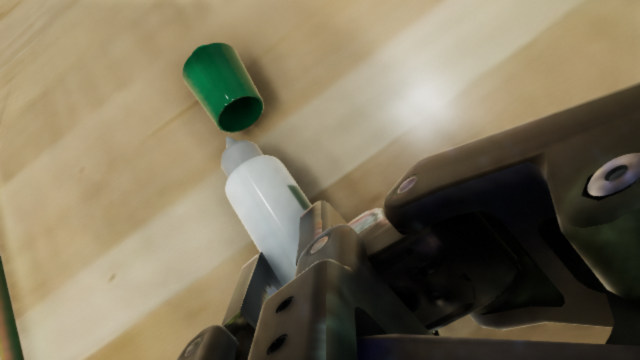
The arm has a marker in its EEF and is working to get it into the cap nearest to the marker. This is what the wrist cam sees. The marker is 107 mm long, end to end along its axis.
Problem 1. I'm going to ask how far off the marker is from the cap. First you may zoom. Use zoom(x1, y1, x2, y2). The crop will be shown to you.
zoom(130, 80, 350, 300)
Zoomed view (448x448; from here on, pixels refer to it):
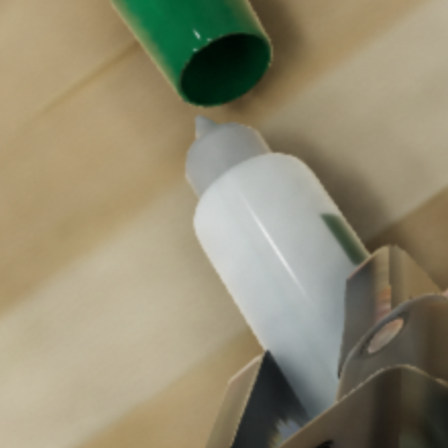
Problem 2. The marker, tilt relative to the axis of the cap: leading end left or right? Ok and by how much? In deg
2° left
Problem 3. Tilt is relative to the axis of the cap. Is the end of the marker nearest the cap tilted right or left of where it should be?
left
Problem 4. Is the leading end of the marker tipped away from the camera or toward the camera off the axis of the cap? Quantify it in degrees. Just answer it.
1° toward
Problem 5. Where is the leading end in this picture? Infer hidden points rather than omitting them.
(198, 117)
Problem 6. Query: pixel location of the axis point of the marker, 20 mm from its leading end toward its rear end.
(265, 221)
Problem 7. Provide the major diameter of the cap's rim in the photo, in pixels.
96
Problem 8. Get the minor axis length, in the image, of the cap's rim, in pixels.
60
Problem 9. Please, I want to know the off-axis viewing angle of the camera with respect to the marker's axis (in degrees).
54
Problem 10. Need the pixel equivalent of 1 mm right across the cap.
7.1
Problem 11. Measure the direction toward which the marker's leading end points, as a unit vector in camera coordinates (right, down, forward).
[-0.52, -0.72, 0.47]
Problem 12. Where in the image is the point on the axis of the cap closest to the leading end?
(239, 91)
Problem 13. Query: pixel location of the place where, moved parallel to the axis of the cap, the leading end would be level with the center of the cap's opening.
(185, 95)
